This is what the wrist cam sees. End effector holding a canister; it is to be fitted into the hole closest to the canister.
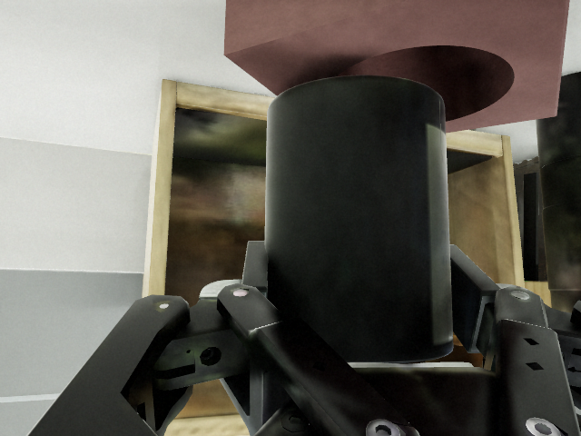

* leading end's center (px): [353, 107]
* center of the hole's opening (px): [415, 94]
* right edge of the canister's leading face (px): [443, 102]
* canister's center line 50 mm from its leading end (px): [354, 245]
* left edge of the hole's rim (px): [326, 101]
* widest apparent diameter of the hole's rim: 189 px
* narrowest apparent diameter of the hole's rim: 78 px
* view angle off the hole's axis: 66 degrees
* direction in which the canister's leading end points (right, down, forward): [0.01, -1.00, 0.09]
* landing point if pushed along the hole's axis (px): [353, 93]
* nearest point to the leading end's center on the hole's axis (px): [415, 109]
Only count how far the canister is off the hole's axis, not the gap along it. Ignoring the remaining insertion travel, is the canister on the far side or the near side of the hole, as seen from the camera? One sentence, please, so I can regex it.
It is on the near side.
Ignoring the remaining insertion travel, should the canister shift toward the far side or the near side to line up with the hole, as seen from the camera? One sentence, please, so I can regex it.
It should shift toward the far side.
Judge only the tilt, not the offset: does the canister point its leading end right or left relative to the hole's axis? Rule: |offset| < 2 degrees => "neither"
neither
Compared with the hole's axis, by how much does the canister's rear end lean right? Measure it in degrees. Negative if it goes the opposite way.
-1
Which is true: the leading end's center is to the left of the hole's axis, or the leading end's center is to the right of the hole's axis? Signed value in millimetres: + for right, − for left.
-22.1
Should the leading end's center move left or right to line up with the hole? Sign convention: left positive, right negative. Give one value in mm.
-22.1
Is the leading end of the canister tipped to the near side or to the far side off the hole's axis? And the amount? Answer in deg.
near side, 4 degrees
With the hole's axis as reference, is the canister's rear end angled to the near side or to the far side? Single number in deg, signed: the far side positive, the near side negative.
4
